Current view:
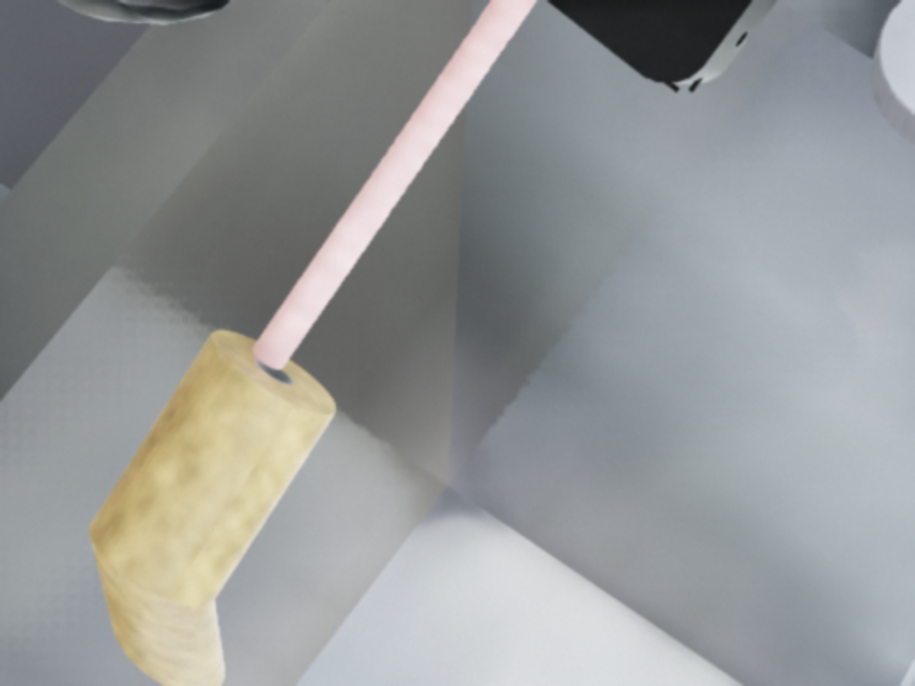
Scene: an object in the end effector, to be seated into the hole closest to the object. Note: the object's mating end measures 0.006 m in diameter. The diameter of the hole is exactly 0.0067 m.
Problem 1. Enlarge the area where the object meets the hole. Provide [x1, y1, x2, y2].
[180, 220, 410, 450]
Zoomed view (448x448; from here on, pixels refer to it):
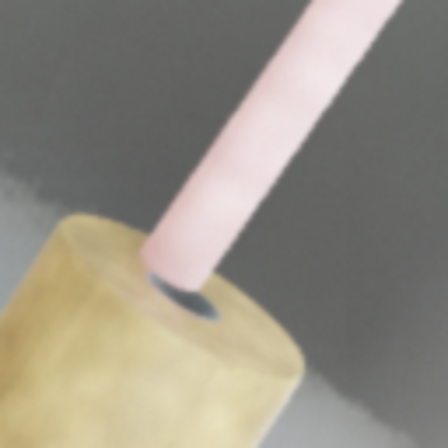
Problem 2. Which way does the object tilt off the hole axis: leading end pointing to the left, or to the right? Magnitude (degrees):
left, 2 deg
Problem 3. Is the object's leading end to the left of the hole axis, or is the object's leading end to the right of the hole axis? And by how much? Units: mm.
left, 2.2 mm
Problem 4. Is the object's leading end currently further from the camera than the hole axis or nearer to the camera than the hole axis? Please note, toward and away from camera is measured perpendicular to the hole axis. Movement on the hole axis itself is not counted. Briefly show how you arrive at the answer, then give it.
Leading end at [170, 269], hole at [183, 295]
Gap along the axis ≈ 0.6 mm
Pushed straight in, it lands at [166, 275]
Its miss has a component of 7.5 px further from the camera
Scale that way ≈ 3.1 px/mm
Offset = 7.5 / 3.1 = 2.4 mm
Final answer: further
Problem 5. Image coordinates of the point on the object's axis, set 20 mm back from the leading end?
[298, 84]
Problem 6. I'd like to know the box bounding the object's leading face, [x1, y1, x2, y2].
[139, 247, 200, 291]
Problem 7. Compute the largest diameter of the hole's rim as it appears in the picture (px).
79 px
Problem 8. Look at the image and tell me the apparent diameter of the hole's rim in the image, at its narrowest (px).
21 px
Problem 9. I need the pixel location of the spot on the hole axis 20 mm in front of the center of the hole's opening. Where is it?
[309, 101]
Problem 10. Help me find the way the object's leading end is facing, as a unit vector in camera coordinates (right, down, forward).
[-0.55, 0.77, 0.31]
